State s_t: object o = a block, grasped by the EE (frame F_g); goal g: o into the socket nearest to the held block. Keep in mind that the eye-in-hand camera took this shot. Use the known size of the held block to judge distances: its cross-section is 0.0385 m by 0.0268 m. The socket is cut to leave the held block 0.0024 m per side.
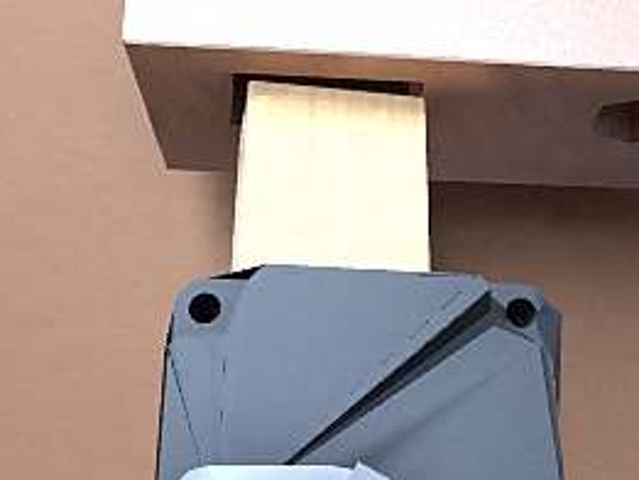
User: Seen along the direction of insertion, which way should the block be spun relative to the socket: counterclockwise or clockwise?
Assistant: It should be spun counterclockwise.
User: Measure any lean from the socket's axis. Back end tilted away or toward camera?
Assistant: toward
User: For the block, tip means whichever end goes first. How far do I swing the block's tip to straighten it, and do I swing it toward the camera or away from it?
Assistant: 9.2°, toward the camera
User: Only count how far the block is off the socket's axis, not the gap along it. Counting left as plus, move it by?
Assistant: 1.8 mm
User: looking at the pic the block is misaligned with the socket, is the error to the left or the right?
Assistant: to the right
